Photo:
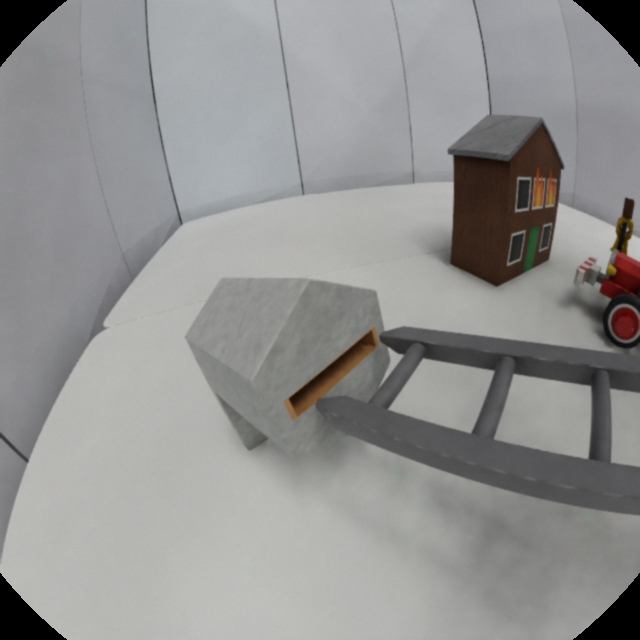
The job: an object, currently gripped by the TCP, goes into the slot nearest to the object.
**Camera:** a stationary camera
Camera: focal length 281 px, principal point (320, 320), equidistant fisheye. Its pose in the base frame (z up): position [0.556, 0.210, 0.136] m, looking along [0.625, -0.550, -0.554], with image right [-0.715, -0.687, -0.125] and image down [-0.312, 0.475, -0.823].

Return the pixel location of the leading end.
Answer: (353, 367)
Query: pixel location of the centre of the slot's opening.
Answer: (338, 369)
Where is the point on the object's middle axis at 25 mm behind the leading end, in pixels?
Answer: (440, 387)
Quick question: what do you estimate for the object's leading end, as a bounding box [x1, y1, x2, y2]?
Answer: [312, 330, 384, 411]
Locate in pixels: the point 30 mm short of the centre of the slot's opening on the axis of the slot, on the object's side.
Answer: (430, 399)
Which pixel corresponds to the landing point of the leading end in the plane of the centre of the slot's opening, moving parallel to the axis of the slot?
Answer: (334, 361)
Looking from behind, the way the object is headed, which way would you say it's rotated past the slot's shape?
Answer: Counterclockwise.
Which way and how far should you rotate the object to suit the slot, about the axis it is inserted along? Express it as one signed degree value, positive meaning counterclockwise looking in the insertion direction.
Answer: -2.5°
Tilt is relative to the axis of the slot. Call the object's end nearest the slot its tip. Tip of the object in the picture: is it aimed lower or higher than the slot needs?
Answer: lower
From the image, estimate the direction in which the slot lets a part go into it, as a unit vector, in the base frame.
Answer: [0.98, 0.00, -0.22]
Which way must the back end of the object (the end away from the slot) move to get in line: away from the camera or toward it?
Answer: Toward it
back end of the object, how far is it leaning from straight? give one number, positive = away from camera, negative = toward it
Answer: +2.1°
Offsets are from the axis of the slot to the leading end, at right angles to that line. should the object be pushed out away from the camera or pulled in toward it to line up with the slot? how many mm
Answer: pushed out away from the camera, 3 mm
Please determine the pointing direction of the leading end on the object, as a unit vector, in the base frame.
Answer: [0.97, 0.06, -0.22]
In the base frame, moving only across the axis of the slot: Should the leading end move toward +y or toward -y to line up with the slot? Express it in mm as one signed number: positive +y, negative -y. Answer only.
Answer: 0
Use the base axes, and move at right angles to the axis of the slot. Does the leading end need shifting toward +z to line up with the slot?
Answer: No
